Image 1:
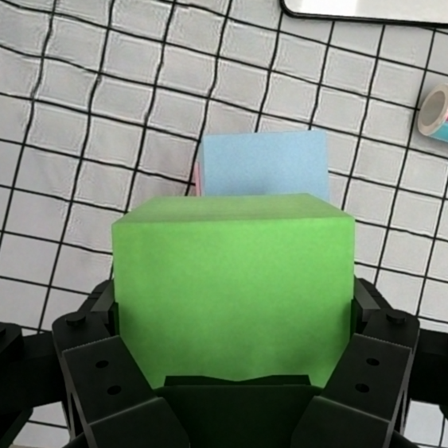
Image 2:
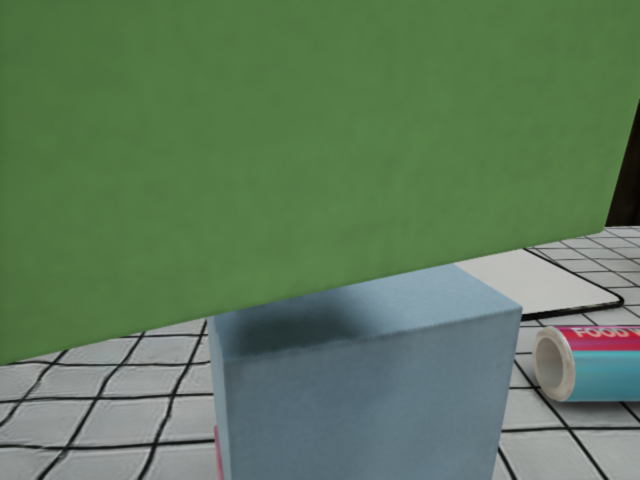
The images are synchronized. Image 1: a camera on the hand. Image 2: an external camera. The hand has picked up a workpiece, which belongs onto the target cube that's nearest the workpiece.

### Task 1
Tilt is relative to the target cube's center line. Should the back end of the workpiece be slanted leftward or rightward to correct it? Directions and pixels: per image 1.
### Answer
It should be slanted rightward.

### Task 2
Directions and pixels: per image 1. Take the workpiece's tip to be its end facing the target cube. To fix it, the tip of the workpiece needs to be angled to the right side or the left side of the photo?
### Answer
It needs to be angled to the left side.

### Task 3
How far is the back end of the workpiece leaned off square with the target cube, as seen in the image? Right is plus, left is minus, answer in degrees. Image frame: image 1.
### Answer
-5.5°

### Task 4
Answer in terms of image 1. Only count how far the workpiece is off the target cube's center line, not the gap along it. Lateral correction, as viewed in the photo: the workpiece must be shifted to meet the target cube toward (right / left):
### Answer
Right

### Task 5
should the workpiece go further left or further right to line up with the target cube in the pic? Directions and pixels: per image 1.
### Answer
further right

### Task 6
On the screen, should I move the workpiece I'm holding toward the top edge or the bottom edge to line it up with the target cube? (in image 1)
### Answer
top

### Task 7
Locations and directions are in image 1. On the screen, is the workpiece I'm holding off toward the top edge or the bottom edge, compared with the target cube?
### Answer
bottom

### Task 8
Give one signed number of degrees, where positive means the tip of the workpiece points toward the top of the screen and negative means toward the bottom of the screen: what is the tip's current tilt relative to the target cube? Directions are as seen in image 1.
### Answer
6.8

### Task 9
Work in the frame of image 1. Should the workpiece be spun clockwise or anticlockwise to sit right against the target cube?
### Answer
anticlockwise

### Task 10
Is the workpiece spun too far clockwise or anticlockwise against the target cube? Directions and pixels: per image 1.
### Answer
clockwise

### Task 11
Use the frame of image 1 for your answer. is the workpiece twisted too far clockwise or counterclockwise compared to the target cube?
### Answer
clockwise
